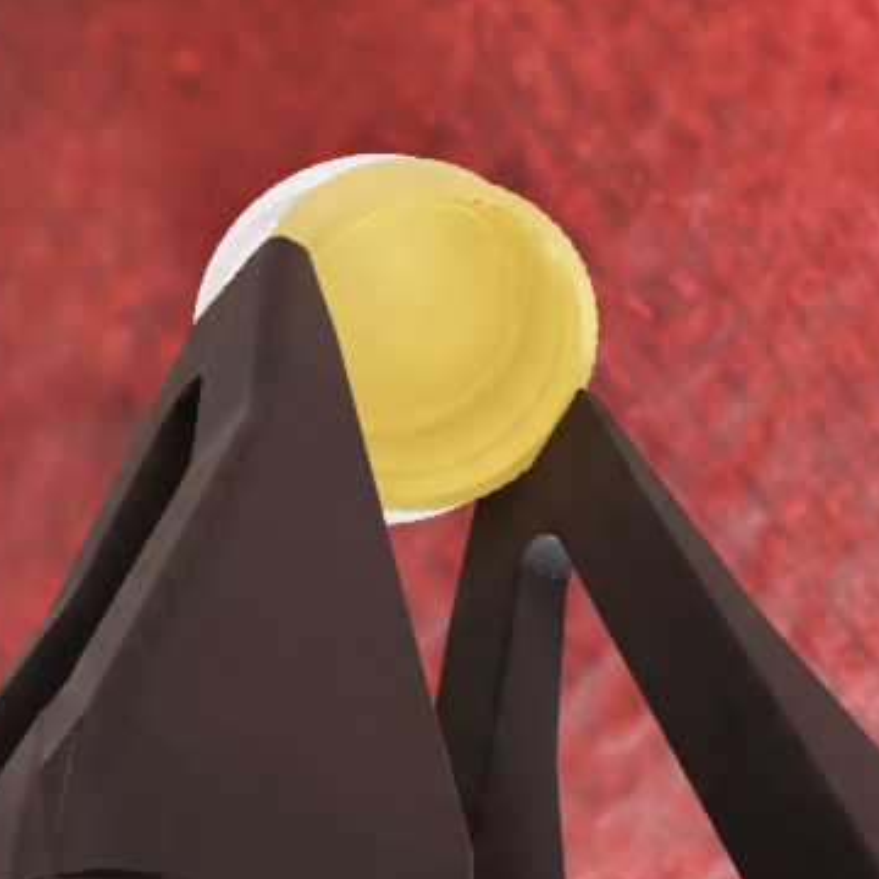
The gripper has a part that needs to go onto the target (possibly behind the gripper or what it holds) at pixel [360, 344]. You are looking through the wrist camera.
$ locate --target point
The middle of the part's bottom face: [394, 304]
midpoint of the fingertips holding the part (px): [402, 355]
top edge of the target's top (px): [360, 177]
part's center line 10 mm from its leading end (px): [422, 340]
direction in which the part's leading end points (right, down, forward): [-0.26, -0.37, 0.89]
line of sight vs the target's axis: 7 degrees
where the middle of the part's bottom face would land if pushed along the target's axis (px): [389, 292]
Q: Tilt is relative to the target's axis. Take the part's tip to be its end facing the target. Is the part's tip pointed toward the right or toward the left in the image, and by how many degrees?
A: Toward the left, 13°
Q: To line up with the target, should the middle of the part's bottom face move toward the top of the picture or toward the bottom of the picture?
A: down
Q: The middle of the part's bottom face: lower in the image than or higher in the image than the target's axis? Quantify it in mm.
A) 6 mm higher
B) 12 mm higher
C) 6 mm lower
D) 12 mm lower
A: A
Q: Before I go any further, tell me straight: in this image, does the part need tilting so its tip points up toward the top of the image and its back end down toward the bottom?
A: No
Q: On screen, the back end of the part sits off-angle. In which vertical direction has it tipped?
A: Down
